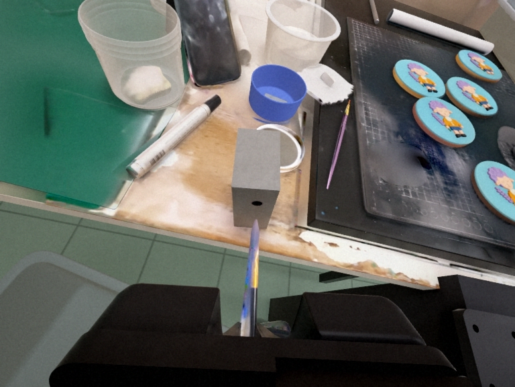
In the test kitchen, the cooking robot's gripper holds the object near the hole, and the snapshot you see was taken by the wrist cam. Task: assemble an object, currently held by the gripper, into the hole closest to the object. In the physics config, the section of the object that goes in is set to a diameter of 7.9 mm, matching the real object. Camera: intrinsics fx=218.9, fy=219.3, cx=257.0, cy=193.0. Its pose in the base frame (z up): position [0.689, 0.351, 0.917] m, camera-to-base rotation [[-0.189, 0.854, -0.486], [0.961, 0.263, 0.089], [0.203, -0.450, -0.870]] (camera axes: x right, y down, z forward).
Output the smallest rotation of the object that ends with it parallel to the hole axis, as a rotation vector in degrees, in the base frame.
[0, 0, 1]
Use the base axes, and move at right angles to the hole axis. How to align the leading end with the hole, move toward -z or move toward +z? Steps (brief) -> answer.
Move to the right ≈ 0.1 mm, along [-0.15, 0.97, 0.18]
Move away from the viewer ≈ -4.6 mm, along [-0.03, 0.18, -0.98]
z: 0.1 × 0.18 + -4.6 × -0.98 = 4.5 mm
Final answer: +z
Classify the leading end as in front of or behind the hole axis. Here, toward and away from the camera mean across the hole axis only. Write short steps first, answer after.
Leading end at [256, 219], hole at [257, 203]
Gap along the axis ≈ 12.1 mm
Pushed straight in, it lands at [256, 205]
Its miss has a component of 2.4 px away from the viewer
Scale that way ≈ 0.52 px/mm
Offset = 2.4 / 0.52 = 4.6 mm
Final answer: Behind
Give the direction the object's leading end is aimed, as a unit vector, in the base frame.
[-0.99, -0.13, 0.01]
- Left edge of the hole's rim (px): [251, 203]
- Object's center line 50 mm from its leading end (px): [251, 288]
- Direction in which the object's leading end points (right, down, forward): [0.06, -0.88, 0.46]
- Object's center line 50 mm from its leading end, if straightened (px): [252, 288]
